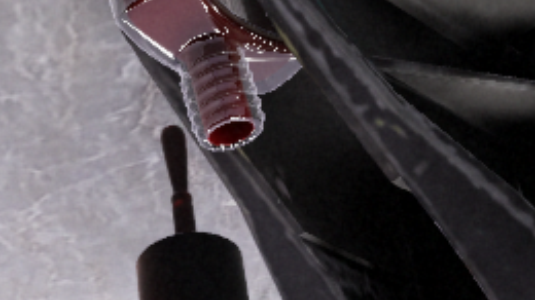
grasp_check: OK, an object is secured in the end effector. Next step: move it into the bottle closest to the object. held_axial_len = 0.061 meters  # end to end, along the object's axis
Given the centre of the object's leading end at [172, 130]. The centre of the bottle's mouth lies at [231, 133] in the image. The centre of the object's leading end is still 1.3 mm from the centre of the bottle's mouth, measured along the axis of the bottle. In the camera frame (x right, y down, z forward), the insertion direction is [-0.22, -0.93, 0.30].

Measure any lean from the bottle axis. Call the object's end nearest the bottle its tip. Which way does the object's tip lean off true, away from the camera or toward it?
Away
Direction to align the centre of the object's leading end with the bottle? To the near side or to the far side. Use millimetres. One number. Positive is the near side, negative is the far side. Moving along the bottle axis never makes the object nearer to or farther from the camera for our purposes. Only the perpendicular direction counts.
-7.8
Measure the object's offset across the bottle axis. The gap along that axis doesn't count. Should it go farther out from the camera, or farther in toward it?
Farther out from the camera, 7.8 mm.
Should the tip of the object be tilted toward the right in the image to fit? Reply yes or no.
no
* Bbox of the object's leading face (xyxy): [159, 122, 184, 139]
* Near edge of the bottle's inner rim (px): [229, 122]
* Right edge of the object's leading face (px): [184, 128]
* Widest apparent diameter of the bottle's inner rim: 46 px
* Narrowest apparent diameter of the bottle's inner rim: 21 px
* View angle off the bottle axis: 63°
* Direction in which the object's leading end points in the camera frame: [-0.12, -0.85, 0.52]
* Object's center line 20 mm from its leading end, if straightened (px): [199, 249]
